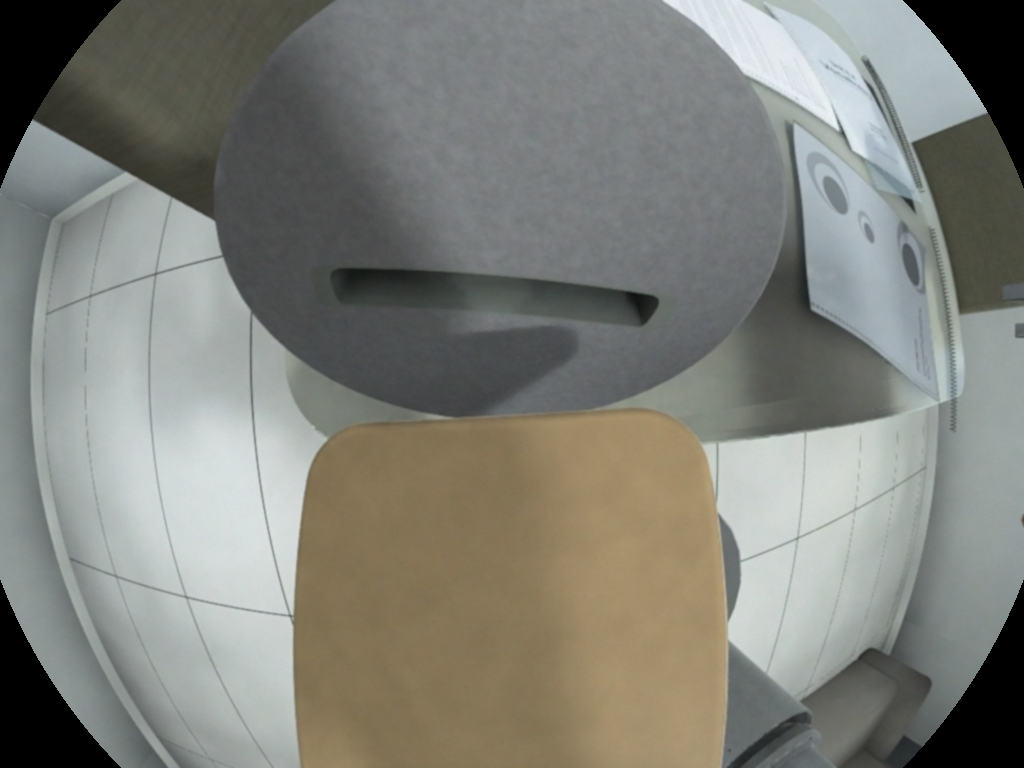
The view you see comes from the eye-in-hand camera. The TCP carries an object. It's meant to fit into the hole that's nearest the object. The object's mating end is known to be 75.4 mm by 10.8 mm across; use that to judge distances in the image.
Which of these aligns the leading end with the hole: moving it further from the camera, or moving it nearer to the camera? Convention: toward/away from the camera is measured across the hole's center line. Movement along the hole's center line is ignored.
nearer
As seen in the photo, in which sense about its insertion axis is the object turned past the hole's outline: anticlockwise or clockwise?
anticlockwise
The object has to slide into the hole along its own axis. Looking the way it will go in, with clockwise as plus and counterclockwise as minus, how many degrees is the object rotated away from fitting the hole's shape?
-16°
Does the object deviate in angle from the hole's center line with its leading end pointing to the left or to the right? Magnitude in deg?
0 deg
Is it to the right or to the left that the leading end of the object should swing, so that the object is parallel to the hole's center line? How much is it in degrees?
0 deg
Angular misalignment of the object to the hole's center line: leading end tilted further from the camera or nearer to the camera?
nearer
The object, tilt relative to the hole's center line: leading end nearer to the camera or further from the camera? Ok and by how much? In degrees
nearer, 3 deg
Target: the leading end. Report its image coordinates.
(495, 421)
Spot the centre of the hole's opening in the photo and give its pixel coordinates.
(498, 294)
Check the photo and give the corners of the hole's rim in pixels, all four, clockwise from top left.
(327, 267), (664, 296), (644, 327), (337, 303)
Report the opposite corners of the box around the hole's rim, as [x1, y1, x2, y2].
[327, 267, 664, 327]
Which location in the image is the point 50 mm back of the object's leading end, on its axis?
(494, 698)
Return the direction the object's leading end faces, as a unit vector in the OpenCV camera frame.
[0.00, -0.88, 0.47]
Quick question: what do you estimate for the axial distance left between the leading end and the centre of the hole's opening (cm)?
2.91 cm
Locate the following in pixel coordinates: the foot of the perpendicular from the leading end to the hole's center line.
(496, 413)
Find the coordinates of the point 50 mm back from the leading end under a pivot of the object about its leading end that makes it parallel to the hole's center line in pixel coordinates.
(496, 702)
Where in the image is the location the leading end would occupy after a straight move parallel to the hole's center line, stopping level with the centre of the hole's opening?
(497, 305)
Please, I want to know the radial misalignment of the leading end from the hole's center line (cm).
0.34 cm
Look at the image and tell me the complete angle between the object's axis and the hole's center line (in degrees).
3 deg
